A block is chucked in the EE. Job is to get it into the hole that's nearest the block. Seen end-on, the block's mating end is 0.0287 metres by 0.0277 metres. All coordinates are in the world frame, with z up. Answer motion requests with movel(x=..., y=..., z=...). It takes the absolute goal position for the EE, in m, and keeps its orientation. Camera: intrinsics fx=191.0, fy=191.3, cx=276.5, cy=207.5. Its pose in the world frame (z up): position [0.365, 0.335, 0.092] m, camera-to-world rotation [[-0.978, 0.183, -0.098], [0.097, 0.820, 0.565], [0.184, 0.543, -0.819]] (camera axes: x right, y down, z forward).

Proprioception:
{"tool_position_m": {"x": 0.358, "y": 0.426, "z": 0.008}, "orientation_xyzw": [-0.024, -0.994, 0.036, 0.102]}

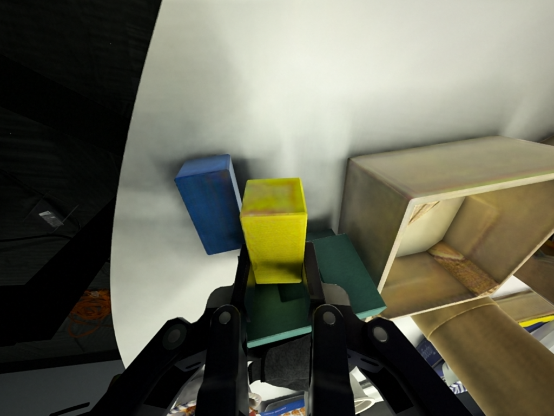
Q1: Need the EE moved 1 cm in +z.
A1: movel(x=0.358, y=0.426, z=0.018)
